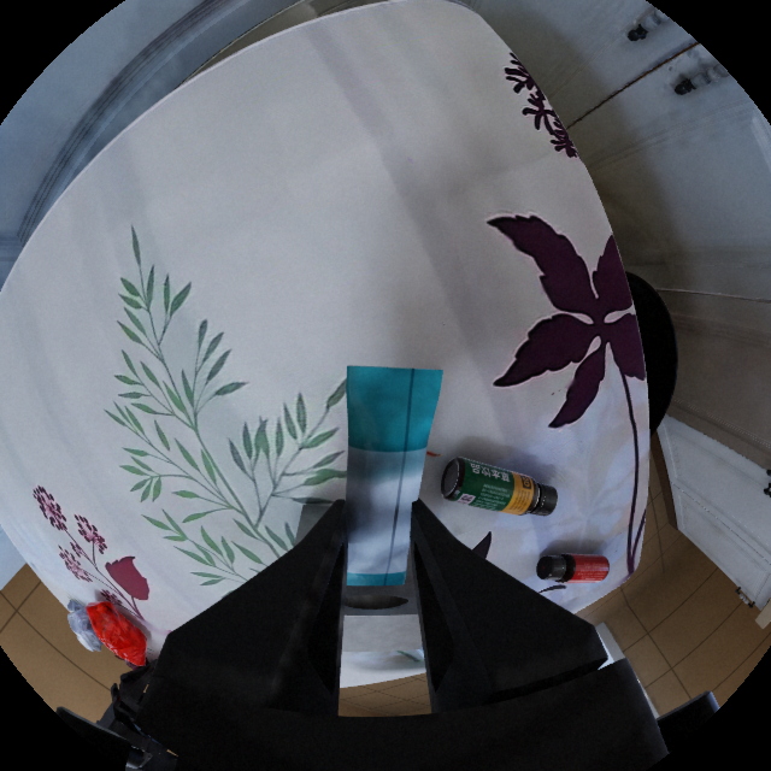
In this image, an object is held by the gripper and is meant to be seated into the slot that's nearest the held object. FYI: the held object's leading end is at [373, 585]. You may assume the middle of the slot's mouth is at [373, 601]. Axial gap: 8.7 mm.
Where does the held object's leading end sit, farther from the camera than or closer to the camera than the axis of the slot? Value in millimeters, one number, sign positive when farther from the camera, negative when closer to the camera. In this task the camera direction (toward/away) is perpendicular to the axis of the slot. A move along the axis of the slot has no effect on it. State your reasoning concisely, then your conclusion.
Leading end at [373, 585], slot at [373, 601]
Gap along the axis ≈ 8.7 mm
Pushed straight in, it lands at [372, 596]
Its miss has a component of 5.1 px farther from the camera
Scale that way ≈ 1.74 px/mm
Offset = 5.1 / 1.74 = 2.9 mm
So: 2.9
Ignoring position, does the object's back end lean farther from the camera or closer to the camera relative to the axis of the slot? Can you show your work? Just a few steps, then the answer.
If it were straight, the object would be seen about 39° from end-on
It's seen about 34° from end-on
Its back end leans 39 - 34 = 5° closer to the camera, so its leading end points farther from the camera
So: closer
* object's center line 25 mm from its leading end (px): [377, 548]
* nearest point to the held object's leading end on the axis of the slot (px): [374, 590]
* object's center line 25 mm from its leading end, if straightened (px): [377, 544]
